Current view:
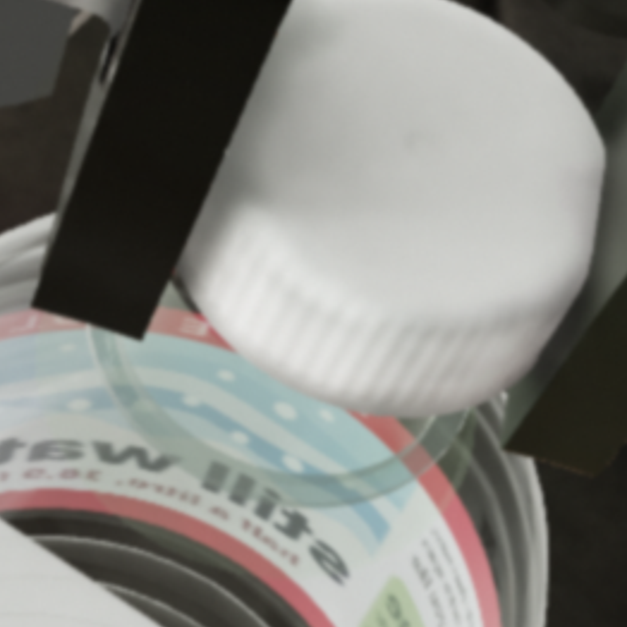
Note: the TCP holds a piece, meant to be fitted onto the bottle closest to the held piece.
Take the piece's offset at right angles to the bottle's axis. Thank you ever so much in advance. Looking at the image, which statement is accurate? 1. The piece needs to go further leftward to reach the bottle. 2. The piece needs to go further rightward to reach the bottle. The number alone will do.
1
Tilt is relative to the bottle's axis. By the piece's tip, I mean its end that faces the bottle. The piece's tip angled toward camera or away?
away
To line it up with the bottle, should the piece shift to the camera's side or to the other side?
the other side
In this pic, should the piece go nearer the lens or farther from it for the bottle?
Farther
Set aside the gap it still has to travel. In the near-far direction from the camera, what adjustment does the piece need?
Move it farther from the camera.
